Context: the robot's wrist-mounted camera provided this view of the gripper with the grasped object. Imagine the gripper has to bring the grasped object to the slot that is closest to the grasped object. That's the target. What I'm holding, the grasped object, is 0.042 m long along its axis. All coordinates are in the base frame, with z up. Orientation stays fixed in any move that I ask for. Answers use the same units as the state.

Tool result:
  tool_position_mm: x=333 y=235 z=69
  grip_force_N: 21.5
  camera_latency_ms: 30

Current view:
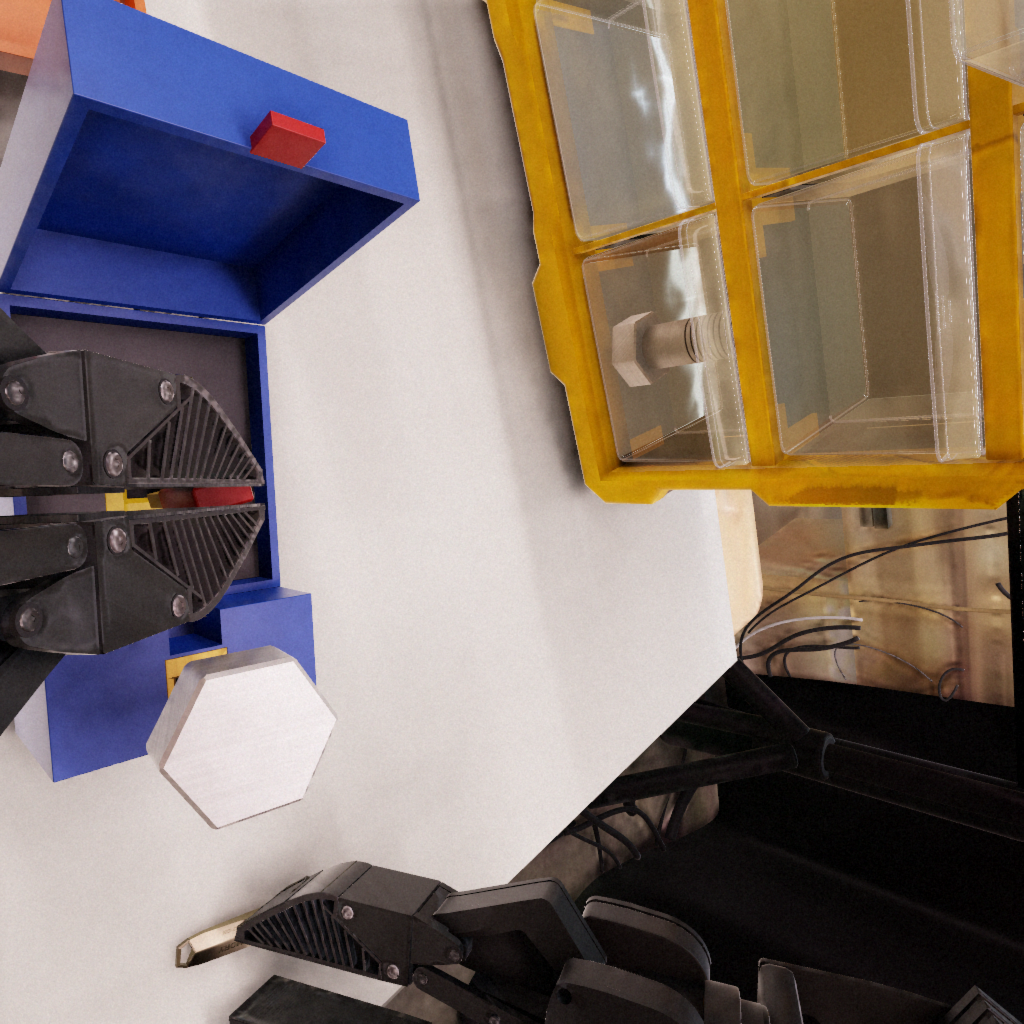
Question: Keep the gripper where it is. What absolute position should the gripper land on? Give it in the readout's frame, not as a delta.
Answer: x=333 y=235 z=69

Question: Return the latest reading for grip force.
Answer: 21.5 N
